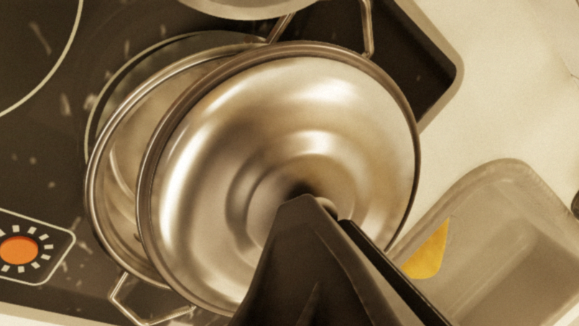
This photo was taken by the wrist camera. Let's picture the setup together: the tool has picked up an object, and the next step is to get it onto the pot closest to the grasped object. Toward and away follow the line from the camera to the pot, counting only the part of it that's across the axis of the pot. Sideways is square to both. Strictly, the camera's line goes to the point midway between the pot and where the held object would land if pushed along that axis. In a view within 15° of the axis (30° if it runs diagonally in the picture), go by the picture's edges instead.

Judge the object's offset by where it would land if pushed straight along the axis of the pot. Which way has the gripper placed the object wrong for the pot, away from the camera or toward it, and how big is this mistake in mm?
Toward the camera, 6 mm.

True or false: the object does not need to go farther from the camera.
False

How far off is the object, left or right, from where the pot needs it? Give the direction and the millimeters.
12 mm right

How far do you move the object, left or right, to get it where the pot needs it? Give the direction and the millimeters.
12 mm left

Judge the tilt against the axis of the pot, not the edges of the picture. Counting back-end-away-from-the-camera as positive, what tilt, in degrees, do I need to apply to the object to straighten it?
9.7 degrees
